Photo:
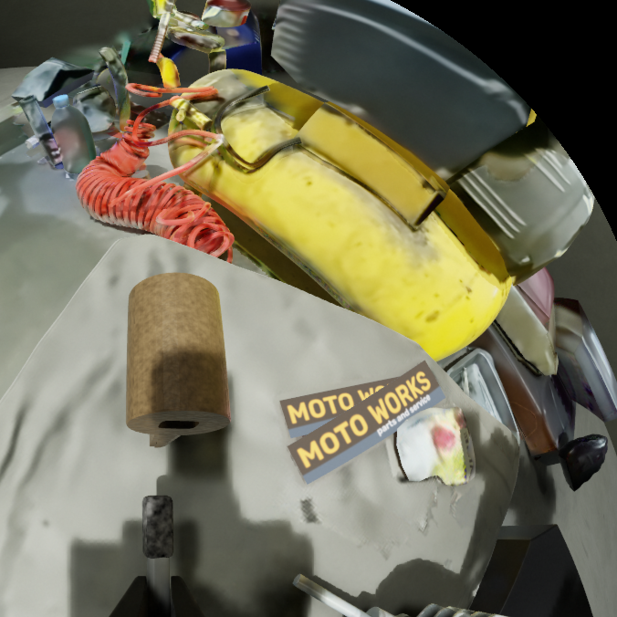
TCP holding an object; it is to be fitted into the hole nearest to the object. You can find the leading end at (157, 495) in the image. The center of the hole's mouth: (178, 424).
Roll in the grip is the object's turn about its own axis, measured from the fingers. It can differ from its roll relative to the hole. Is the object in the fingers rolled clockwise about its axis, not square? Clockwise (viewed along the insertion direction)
yes
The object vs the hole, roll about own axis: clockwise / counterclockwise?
clockwise
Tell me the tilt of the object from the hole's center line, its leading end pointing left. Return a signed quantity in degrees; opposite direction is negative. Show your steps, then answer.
Leading end at (157, 495)
30 mm back along its center line: (158, 587)
If it were straight, that would be at (159, 587)
The difference has a component of 1.0 px left
At about 3.15 px/mm, that's 1.0 / 3.15 = 0.3 mm
Its rear end leans asin(0.3 / 30) = 1° that way, so its leading end points right
Answer: -1
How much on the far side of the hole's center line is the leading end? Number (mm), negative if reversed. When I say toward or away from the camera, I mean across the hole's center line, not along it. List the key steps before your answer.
Leading end at (157, 495), hole at (178, 424)
Gap along the axis ≈ 21.8 mm
Pushed straight in, it lands at (155, 428)
Its miss has a component of 3.0 px away from the camera
Scale that way ≈ 0.72 px/mm
Offset = 3.0 / 0.72 = 4.2 mm
Answer: 4.2
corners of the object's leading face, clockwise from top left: (141, 495), (147, 495), (173, 495), (166, 495)
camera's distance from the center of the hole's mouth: 10.6 cm
